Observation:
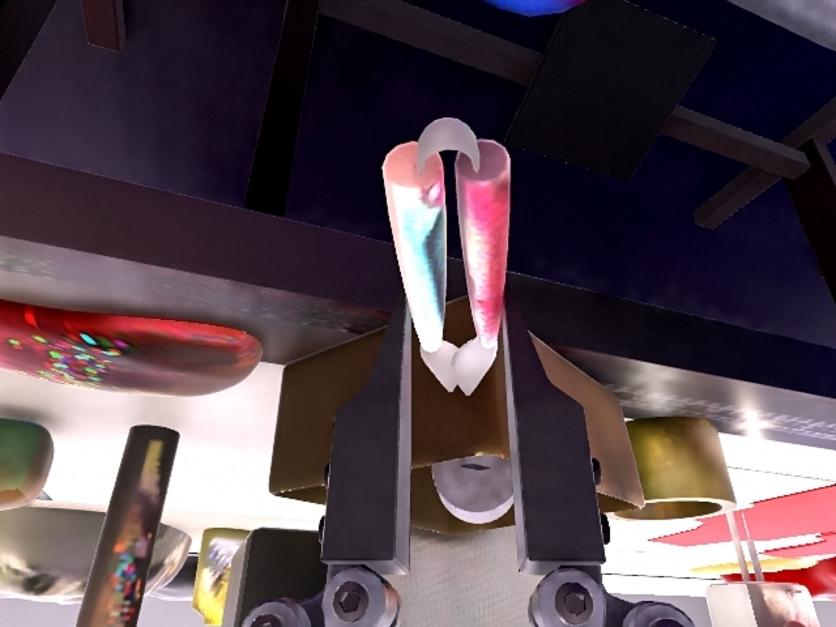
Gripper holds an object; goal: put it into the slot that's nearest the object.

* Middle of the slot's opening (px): [475, 467]
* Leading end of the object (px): [459, 393]
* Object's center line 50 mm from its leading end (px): [453, 312]

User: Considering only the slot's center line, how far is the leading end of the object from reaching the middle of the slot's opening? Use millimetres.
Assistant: Can't tell exactly from nearly end-on: roughly 74 to 101 mm. A look from the side would settle it.
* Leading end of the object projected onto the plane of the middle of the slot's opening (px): [470, 468]
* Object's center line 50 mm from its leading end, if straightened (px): [447, 315]

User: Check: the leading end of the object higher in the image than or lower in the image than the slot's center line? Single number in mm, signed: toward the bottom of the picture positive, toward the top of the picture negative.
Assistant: 0.5

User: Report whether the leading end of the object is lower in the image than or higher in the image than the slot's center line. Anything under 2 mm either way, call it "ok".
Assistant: ok

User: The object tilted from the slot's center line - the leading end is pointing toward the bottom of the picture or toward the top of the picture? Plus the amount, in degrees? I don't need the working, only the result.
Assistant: Down, 1°

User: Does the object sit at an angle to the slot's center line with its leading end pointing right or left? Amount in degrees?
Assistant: Left, 1°

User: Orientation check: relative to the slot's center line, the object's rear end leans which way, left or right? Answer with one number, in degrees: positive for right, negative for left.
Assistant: 1
